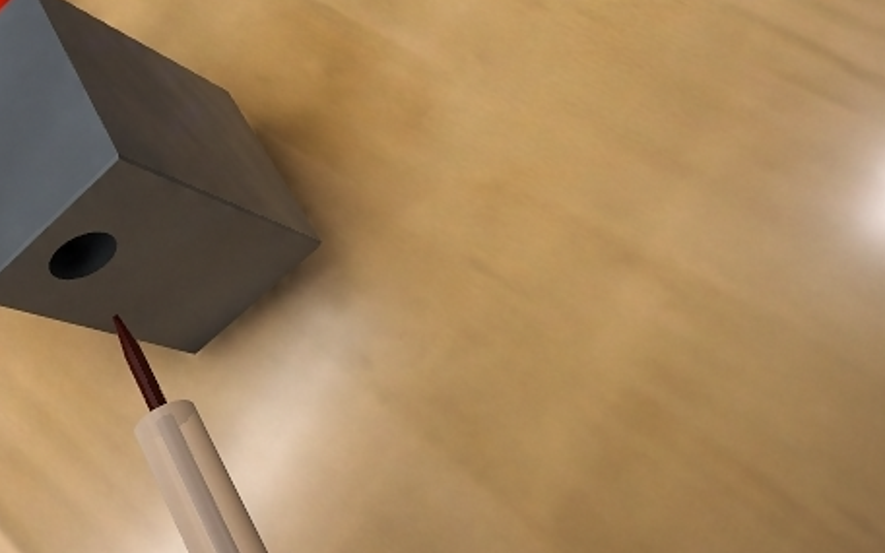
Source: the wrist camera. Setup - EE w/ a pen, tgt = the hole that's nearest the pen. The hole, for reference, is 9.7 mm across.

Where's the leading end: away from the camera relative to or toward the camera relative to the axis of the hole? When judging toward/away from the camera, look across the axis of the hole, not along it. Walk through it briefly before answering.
Leading end at (115, 316), hole at (83, 256)
Gap along the axis ≈ 9.7 mm
Pushed straight in, it lands at (89, 260)
Its miss has a component of 6.1 px away from the camera
Scale that way ≈ 4.1 px/mm
Offset = 6.1 / 4.1 = 1.5 mm
=> away
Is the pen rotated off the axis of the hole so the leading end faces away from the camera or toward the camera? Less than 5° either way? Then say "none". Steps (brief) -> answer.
Leading end at (115, 316)
30 mm back along its center line: (213, 521)
If it were straight, that would be at (210, 522)
The difference has a component of 0.2 px away from the camera
At about 3.07 px/mm, that's 0.2 / 3.07 = 0.1 mm
Its tail end leans asin(0.1 / 30) = 0° that way
=> none
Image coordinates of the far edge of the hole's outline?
(91, 273)
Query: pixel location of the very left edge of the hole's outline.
(49, 271)
